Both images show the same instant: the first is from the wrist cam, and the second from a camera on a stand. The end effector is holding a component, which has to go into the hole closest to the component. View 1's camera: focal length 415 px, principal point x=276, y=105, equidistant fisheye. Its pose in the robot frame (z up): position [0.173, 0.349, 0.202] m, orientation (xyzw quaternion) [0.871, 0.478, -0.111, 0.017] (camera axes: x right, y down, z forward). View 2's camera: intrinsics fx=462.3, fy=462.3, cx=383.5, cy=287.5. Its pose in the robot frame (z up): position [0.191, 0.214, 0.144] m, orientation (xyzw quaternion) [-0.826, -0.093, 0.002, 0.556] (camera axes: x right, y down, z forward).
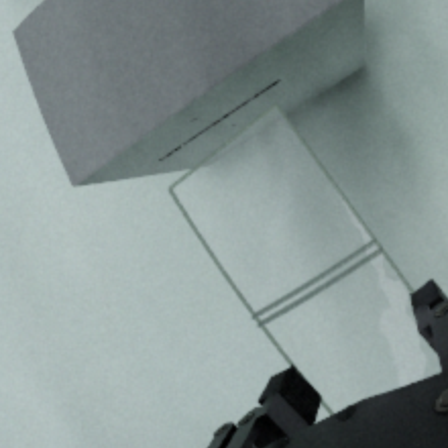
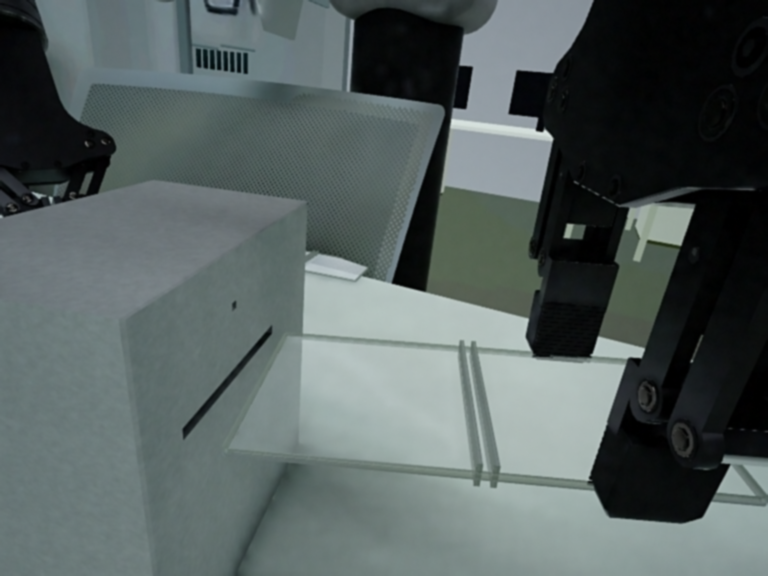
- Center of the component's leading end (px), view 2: x=258, y=382
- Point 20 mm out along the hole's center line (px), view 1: x=247, y=174

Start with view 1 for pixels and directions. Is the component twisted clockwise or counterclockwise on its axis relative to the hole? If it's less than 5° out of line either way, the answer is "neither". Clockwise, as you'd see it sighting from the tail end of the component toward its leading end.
neither
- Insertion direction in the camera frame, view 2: [-0.98, -0.15, 0.11]

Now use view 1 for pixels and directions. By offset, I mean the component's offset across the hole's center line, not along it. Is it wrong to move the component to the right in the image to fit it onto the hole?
No

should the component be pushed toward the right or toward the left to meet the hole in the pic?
toward the right
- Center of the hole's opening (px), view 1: x=216, y=122
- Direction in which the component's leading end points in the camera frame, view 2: [-1.00, -0.07, 0.05]

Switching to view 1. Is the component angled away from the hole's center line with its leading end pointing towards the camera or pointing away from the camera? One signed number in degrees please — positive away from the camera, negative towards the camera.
4

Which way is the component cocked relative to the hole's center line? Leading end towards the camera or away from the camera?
Away
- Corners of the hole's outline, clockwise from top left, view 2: x=272, y=324, x=272, y=333, x=183, y=440, x=182, y=428
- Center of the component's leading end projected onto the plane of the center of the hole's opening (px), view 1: x=207, y=127
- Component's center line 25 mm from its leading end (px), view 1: x=262, y=211

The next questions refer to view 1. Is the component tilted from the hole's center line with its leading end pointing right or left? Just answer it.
Left

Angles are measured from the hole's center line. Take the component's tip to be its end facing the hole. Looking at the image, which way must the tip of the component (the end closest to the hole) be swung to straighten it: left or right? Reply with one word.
right

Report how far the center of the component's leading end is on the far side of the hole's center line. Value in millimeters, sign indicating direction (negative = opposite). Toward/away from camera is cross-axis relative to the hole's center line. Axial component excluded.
0.5
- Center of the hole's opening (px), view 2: x=236, y=371
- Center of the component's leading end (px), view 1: x=219, y=147
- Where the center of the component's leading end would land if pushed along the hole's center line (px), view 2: x=229, y=377
